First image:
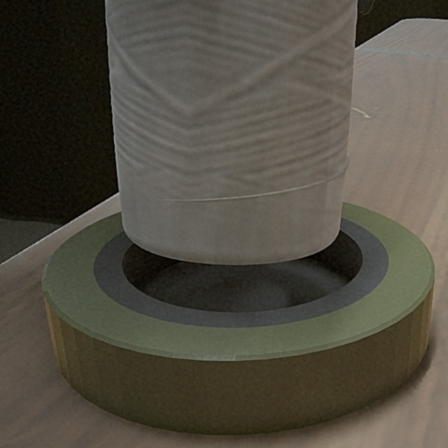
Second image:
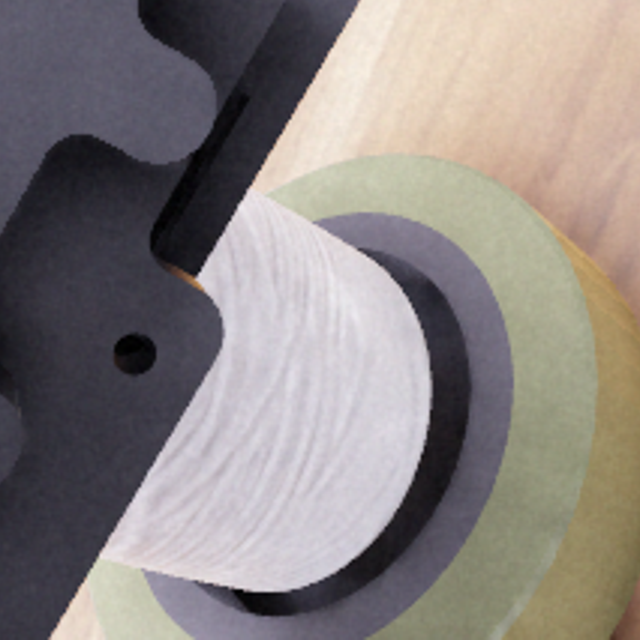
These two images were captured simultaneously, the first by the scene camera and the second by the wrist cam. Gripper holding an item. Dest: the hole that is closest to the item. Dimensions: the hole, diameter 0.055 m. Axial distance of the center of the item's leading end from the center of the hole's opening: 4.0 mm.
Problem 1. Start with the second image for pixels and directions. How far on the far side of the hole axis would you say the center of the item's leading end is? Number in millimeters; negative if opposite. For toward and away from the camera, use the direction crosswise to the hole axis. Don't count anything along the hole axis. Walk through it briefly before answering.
The second image: leading end at (294, 414), hole at (299, 420)
The first image: leading end at (233, 236), hole at (244, 254)
Let g be the gap along the axis, d the offset away from the second image's camera, and s the offset downward in the second image
s ≈ -0.3 mm
In the second image it looks 0.9 mm out along the axis: 0.7 g + 0.71 d = 0.9
In the first image it looks 4.1 mm out along the axis: 0.91 g - 0.24 d + 0.34 s = 4.1
Solving: g = 3.9 mm, d = -2.6 mm
So: -2.6
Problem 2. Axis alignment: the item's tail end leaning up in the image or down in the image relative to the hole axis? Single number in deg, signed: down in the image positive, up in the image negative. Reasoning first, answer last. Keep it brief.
Leading end at (294, 414)
10 mm back along its center line: (246, 395)
If it were straight, that would be at (248, 385)
The difference has a component of 9.5 px down in the image
At about 7.38 px/mm, that's 9.5 / 7.38 = 1.3 mm
Its tail end leans asin(1.3 / 10) = 7° that way, so its leading end points up in the image
So: 7
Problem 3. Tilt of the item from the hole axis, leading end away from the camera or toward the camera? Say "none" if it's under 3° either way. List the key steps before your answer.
If it were straight, the item would be seen about 45° from end-on
It's seen about 43° from end-on
Its tail end leans 45 - 43 = 2° toward the camera, so its leading end points away from the camera
So: none
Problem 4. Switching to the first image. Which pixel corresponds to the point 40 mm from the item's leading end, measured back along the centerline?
(234, 55)
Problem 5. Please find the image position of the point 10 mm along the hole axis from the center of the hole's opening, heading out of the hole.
(243, 214)
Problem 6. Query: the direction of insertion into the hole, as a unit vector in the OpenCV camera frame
[-0.03, 0.89, 0.46]
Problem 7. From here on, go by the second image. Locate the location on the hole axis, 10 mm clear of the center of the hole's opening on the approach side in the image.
(254, 392)
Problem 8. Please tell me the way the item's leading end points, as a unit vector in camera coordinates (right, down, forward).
[0.76, 0.39, 0.53]
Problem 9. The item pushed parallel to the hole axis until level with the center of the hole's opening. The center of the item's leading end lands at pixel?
(312, 425)
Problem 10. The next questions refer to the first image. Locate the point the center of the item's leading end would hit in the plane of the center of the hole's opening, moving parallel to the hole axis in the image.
(234, 252)
